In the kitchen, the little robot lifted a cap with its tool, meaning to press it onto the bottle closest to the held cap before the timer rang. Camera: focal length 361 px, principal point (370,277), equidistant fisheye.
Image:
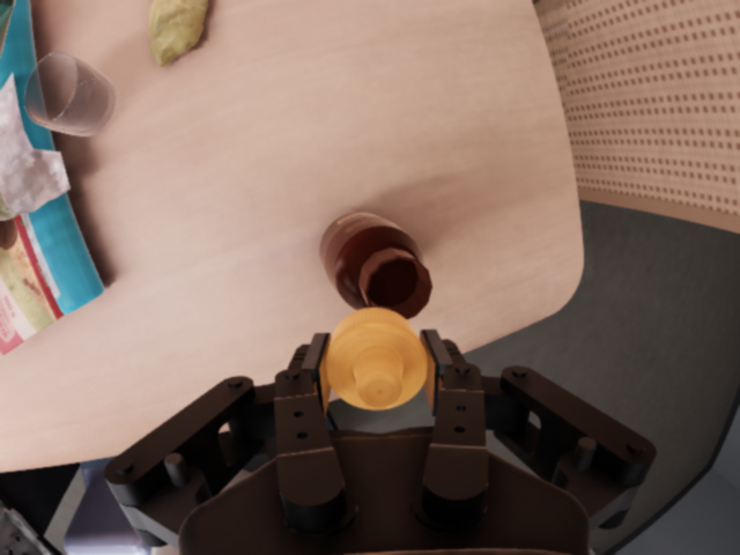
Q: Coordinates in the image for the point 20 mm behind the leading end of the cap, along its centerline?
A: (374,370)
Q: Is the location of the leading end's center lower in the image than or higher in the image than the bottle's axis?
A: Lower
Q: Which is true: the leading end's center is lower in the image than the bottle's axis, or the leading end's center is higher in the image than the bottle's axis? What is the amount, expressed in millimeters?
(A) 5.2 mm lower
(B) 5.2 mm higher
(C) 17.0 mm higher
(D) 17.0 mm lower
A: D
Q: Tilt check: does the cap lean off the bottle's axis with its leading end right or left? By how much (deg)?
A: 10.8 degrees right
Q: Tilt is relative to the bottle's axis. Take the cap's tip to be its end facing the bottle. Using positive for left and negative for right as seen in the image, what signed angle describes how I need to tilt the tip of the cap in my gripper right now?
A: 10.8°
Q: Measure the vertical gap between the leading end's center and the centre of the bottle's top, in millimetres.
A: 25.2
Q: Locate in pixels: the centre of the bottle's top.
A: (399,289)
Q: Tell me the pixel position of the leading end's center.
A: (374,346)
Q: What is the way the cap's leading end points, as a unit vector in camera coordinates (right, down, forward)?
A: [-0.01, -0.30, 0.95]
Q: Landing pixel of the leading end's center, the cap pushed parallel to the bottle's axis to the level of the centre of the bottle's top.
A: (364,323)
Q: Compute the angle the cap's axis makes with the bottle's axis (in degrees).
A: 10.8
